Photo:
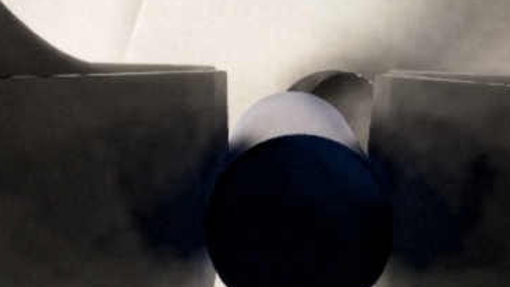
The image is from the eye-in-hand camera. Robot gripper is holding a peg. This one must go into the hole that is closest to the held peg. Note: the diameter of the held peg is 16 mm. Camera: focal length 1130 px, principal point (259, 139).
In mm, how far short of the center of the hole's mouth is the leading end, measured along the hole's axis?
Unclear when looking along the axis: about 0 to 7 mm. A look from the side would settle it.

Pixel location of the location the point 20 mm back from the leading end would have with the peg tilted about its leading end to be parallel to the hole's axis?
(244, 166)

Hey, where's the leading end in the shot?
(291, 153)

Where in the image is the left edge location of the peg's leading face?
(228, 154)

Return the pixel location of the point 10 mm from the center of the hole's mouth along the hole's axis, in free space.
(314, 140)

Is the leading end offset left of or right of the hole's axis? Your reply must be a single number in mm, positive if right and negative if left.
-4.4

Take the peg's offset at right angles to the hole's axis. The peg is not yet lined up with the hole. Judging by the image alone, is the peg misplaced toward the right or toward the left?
Toward the left

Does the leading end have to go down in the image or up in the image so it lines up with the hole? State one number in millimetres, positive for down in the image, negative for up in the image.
-2.2

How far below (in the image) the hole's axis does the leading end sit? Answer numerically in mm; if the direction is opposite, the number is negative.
2.2

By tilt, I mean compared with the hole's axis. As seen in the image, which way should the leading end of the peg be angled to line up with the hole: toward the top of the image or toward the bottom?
bottom

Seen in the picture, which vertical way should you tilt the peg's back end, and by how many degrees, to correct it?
Up, 3°

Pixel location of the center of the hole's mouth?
(333, 135)

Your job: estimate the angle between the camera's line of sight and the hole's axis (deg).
13

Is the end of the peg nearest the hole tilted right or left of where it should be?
left

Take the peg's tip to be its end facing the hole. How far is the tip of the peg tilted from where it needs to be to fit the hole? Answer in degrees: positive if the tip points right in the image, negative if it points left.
-16°

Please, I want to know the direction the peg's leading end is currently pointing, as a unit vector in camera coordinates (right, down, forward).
[0.02, -0.12, 0.99]

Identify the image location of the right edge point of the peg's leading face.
(354, 152)

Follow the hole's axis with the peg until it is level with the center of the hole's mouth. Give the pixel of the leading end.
(300, 151)

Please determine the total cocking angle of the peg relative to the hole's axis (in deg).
16
